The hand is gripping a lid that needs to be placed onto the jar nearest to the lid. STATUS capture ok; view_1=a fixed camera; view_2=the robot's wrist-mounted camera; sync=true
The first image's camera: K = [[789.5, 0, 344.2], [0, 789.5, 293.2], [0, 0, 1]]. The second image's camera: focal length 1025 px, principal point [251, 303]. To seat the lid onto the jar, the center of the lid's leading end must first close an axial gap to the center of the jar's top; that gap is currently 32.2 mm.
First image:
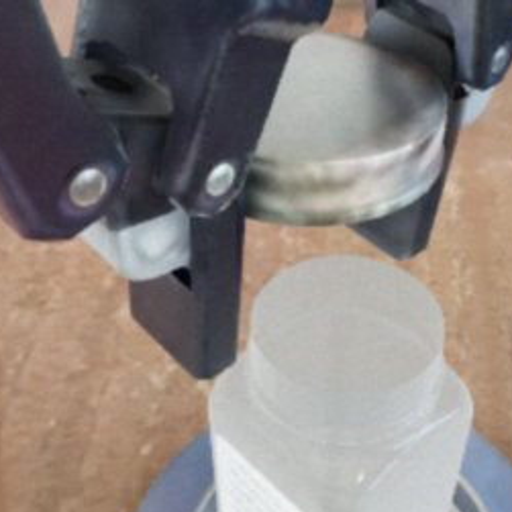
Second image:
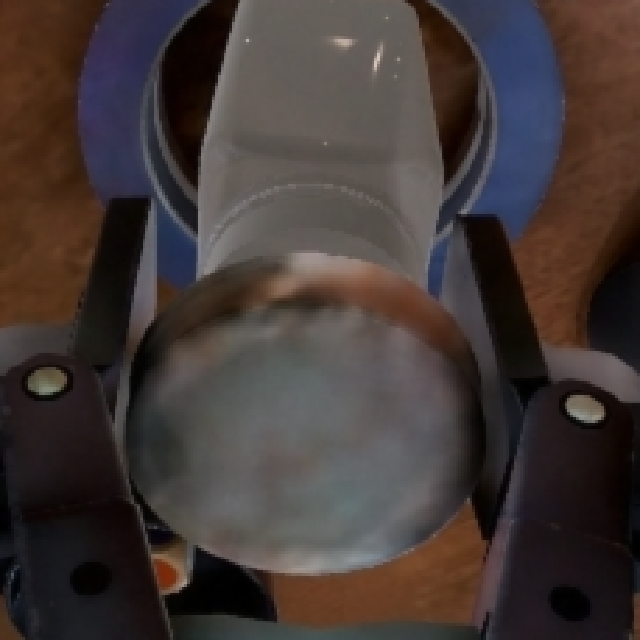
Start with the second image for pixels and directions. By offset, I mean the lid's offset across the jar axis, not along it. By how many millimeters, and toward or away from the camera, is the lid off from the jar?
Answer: 11.3 mm toward the camera.
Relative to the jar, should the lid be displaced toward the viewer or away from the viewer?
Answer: Away from the viewer
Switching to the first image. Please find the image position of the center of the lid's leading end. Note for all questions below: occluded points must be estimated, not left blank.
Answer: [306, 146]
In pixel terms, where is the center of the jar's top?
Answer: [348, 318]
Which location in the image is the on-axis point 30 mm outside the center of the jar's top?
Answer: [358, 184]
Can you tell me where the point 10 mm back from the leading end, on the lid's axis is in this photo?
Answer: [307, 91]
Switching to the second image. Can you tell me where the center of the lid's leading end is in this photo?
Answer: [303, 399]
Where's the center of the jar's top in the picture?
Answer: [309, 325]
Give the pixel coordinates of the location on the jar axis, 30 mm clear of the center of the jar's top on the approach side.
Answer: [304, 452]
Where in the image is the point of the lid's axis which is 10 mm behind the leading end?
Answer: [302, 451]
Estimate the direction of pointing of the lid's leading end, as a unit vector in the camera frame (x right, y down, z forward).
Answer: [0.06, -0.56, 0.83]
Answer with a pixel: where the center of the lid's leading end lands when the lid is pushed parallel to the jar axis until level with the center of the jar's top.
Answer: [309, 266]
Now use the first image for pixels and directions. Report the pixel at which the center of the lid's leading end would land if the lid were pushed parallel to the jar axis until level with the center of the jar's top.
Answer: [303, 290]
